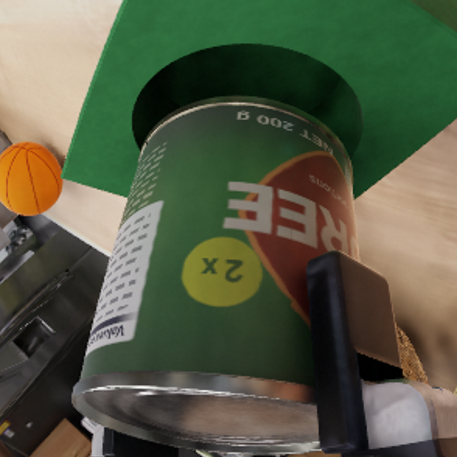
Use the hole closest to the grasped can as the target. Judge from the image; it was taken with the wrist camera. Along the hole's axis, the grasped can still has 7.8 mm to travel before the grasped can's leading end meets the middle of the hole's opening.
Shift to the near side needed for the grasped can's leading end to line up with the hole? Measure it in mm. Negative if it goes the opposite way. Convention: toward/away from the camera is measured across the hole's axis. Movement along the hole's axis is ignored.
12

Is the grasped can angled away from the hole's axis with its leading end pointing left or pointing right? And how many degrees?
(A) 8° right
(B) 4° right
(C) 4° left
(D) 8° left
B

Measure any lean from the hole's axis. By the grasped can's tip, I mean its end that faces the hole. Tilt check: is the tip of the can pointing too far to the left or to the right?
right

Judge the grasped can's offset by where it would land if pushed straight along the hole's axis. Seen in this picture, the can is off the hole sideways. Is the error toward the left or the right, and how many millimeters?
Toward the left, 1 mm

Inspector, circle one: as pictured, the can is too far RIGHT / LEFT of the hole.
Left

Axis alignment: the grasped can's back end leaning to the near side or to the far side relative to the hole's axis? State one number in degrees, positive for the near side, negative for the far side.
7

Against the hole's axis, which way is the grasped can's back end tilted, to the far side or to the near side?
Near side
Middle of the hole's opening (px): (247, 136)
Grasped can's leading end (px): (244, 181)
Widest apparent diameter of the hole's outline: 231 px
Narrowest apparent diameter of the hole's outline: 155 px
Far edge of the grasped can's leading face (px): (243, 242)
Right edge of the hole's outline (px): (361, 137)
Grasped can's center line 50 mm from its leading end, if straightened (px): (244, 340)
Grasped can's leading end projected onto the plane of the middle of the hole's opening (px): (244, 161)
